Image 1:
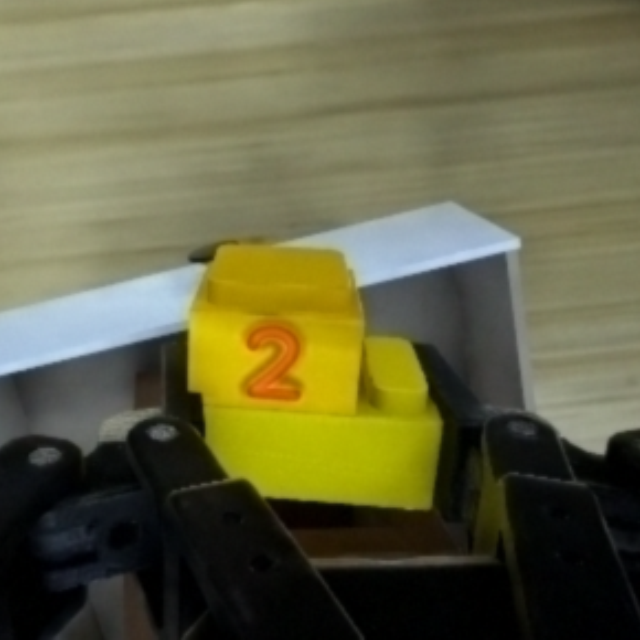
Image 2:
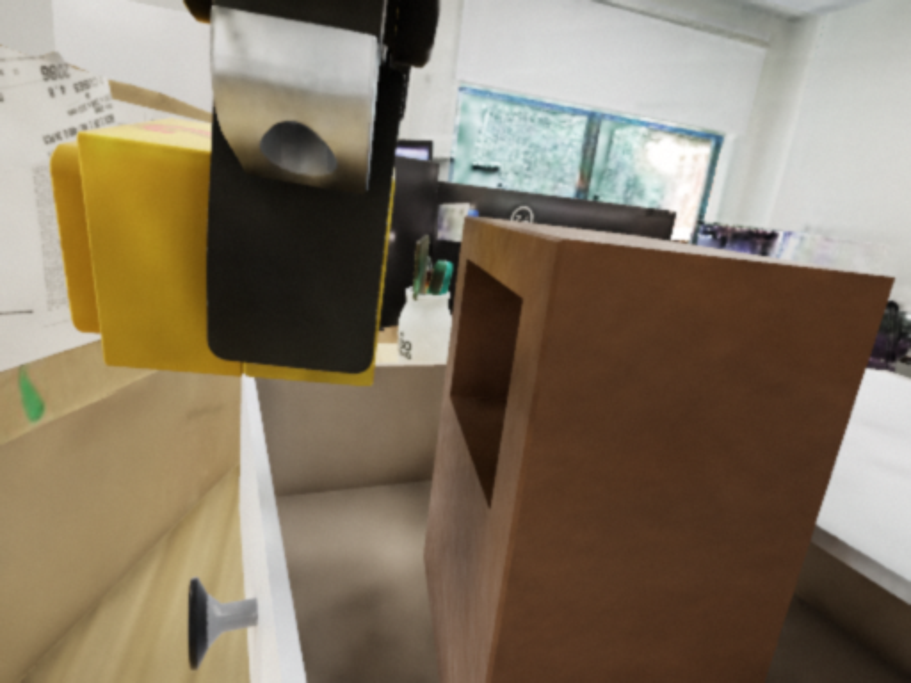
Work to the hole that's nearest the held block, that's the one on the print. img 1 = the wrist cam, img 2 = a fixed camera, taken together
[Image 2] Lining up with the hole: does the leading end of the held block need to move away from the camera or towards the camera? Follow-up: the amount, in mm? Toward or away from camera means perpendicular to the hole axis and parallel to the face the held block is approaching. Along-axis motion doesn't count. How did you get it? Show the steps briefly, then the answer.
Image 2: leading end at (384, 247), hole at (476, 361)
Image 1: leading end at (305, 458), hole at (276, 487)
Let g be the gap along the axis, d the offset away from image 2's camera, and s the offset downward in image 2
s ≈ -19.5 mm
In image 2 it looks 18.3 mm out along the axis: 0.98 g + 0.2 d + 0.02 s = 18.3
In image 1 it looks 5.8 mm across the axis (right is positive): 0.93 d - 0.37 s = 5.8
Solving: g = 19.4 mm, d = -1.5 mm
Answer: away, 1.5 mm

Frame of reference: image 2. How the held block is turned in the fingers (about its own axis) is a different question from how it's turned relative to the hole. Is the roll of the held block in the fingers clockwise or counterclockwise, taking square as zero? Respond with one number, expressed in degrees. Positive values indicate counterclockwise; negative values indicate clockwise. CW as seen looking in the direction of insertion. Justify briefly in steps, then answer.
Across its leading end, its midline runs from (375, 327) to (393, 157)
Square in the fingers, that would run from (375, 331) to (393, 156)
So it's rolled about 9° clockwise
Answer: -9

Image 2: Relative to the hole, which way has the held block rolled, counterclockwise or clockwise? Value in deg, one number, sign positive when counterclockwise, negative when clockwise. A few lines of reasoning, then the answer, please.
Across its leading end, its midline runs from (375, 327) to (393, 157)
Matched to the hole, that would run from (375, 331) to (393, 157)
So it's rolled about 10° clockwise
Answer: -10

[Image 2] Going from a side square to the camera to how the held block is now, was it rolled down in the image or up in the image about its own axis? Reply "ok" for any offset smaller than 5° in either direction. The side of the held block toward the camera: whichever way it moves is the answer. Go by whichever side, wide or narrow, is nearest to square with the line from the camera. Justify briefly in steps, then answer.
Across its leading end, its midline runs from (375, 327) to (393, 157)
Square to the camera, that would run from (375, 333) to (393, 157)
So it's rolled about 15° down in the image
Answer: down
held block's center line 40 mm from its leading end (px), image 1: (319, 280)
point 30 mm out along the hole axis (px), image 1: (283, 375)
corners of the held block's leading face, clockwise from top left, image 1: (203, 415), (408, 430), (432, 511), (185, 491)
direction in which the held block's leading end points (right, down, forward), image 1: [-0.03, 0.95, 0.31]
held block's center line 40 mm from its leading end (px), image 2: (147, 218)
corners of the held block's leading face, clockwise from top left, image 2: (392, 144), (395, 178), (372, 388), (377, 286)
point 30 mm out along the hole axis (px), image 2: (317, 348)
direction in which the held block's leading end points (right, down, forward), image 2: [0.98, 0.10, 0.17]
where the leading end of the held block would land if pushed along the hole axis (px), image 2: (487, 258)
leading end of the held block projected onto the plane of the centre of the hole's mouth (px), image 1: (300, 535)

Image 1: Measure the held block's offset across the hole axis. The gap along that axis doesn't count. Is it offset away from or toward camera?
Toward

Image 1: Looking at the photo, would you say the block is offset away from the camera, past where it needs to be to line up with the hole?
No

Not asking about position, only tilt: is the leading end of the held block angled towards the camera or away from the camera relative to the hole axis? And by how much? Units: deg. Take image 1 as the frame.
away, 1°
